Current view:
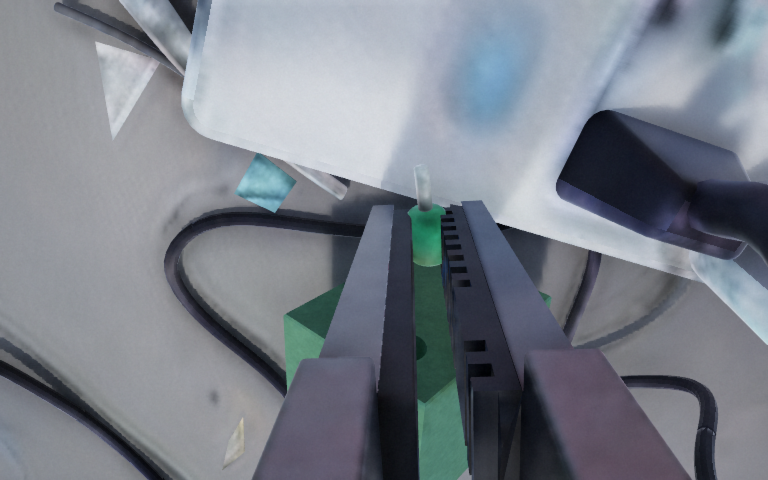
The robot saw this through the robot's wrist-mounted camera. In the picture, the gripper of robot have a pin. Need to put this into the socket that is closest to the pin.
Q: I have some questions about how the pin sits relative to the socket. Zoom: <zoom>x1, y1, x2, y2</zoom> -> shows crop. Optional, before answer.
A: <zoom>340, 110, 610, 380</zoom>
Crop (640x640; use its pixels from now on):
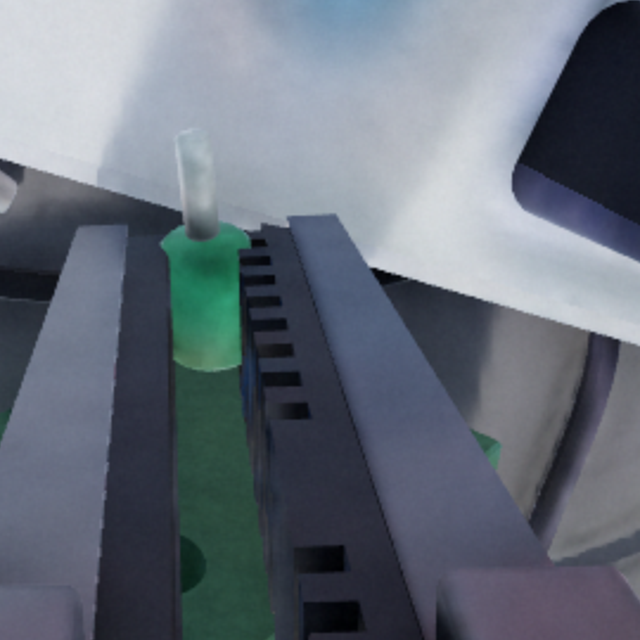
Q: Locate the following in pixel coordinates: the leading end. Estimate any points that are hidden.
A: [214, 350]
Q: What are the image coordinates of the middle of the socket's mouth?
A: [151, 561]
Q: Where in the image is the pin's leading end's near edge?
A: [213, 375]
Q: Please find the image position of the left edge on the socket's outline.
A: [96, 556]
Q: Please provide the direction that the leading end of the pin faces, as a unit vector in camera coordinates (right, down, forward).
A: [0.13, 0.88, 0.45]
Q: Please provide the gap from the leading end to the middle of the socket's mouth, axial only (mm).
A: 19.3
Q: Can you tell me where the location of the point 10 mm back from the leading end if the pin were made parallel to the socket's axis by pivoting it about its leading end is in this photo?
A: [227, 224]
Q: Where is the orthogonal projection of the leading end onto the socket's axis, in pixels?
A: [167, 349]
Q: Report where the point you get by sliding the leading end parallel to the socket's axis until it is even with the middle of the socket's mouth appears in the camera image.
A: [194, 563]
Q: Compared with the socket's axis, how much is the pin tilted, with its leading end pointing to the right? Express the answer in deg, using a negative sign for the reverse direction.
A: 9.9
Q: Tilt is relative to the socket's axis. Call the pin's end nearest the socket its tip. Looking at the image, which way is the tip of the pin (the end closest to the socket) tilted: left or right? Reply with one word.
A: right
